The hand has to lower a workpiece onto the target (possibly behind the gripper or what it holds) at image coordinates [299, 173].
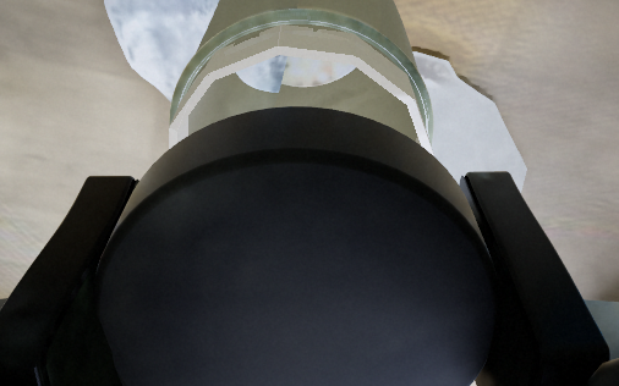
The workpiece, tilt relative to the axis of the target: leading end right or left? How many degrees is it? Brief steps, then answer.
Leading end at [299, 269]
10 mm back along its center line: [297, 317]
If it were straight, that would be at [296, 322]
The difference has a component of 0.9 px right
At about 7.76 px/mm, that's 0.9 / 7.76 = 0.1 mm
Its tail end leans asin(0.1 / 10) = 1° that way, so its leading end points left
=> 1° left

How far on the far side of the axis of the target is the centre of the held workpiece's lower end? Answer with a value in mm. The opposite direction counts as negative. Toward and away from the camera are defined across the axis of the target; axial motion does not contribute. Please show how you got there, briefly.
Leading end at [299, 269], target at [299, 173]
Gap along the axis ≈ 20.0 mm
Pushed straight on, it lands at [302, 189]
Its miss has a component of 16.1 px to the far side
Scale that way ≈ 4.85 px/mm
Offset = 16.1 / 4.85 = 3.3 mm
=> 3.3

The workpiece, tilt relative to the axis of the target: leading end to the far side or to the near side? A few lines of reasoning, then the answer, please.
If it were straight, the workpiece would be seen about 43° from end-on
It's seen about 37° from end-on
Its tail end leans 43 - 37 = 6° to the near side, so its leading end points to the far side
=> far side
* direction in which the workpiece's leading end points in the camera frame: [0.00, -0.49, 0.87]
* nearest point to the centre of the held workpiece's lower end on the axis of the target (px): [294, 252]
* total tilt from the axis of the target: 6°
